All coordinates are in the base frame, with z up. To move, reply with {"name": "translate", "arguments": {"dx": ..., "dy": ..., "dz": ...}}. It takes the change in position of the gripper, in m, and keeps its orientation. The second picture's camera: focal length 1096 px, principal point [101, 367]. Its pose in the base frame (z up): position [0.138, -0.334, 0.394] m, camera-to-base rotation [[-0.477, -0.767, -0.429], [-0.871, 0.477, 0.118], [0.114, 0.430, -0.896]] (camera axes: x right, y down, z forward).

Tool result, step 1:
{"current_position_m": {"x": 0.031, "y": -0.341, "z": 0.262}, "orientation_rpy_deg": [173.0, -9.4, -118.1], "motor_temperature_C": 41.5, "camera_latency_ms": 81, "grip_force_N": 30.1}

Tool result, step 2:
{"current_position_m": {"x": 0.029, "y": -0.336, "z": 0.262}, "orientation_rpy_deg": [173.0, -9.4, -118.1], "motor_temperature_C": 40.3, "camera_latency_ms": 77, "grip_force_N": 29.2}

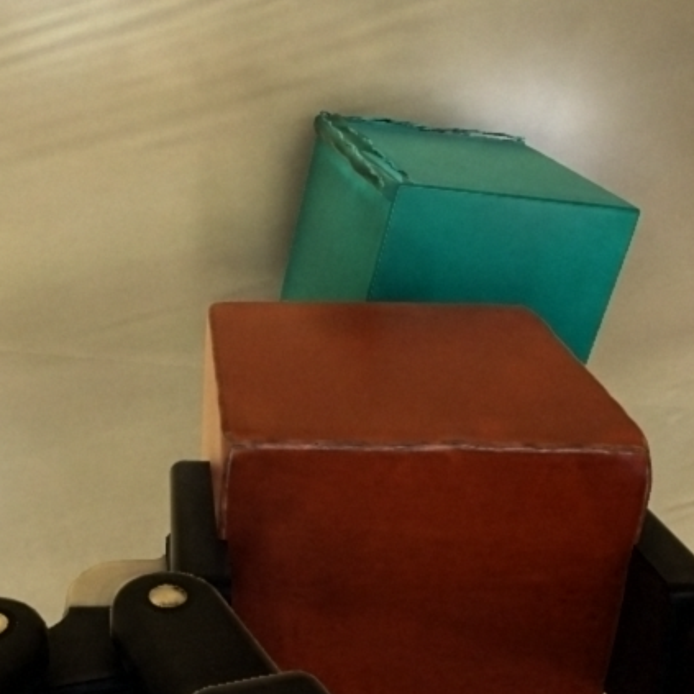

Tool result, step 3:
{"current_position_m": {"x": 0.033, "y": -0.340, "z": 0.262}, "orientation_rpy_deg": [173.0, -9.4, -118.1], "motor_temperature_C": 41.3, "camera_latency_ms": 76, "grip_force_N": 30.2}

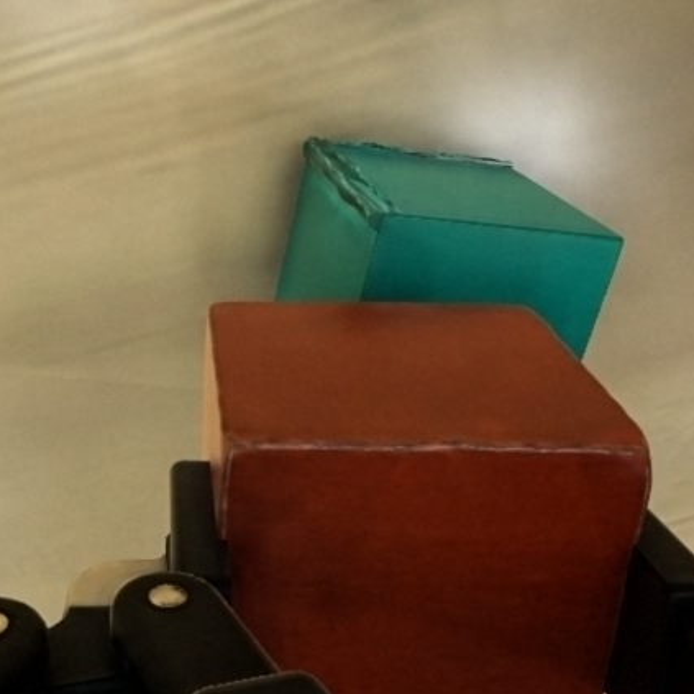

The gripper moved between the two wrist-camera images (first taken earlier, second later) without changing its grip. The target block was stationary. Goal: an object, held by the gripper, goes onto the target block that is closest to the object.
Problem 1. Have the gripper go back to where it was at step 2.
{"name": "translate", "arguments": {"dx": -0.004, "dy": 0.004, "dz": 0.000}}
